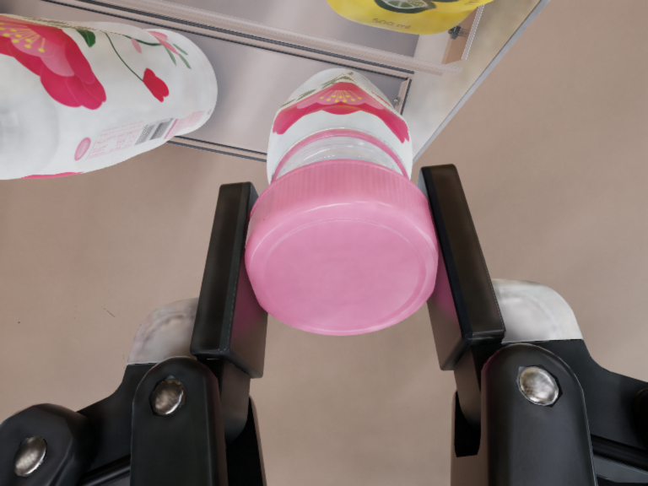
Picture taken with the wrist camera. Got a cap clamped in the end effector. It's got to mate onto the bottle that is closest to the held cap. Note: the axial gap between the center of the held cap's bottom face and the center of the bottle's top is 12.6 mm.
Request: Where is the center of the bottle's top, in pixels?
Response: [340, 221]
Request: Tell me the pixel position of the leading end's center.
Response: [340, 242]
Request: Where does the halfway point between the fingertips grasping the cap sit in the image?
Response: [337, 198]
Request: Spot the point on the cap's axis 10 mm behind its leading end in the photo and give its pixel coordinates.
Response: [341, 274]
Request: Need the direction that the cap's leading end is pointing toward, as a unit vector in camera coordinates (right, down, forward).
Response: [0.01, -0.67, 0.75]
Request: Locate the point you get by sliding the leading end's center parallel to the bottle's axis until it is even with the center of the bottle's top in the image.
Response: [339, 219]
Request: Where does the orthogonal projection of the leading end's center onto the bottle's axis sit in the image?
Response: [340, 243]
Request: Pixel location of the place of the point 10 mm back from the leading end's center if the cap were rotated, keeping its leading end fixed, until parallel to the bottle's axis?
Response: [340, 264]
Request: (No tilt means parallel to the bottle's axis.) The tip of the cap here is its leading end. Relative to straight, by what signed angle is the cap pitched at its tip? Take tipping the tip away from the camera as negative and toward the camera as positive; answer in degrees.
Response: +15°
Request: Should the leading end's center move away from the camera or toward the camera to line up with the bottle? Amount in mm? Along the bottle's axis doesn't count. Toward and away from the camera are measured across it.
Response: 0 mm
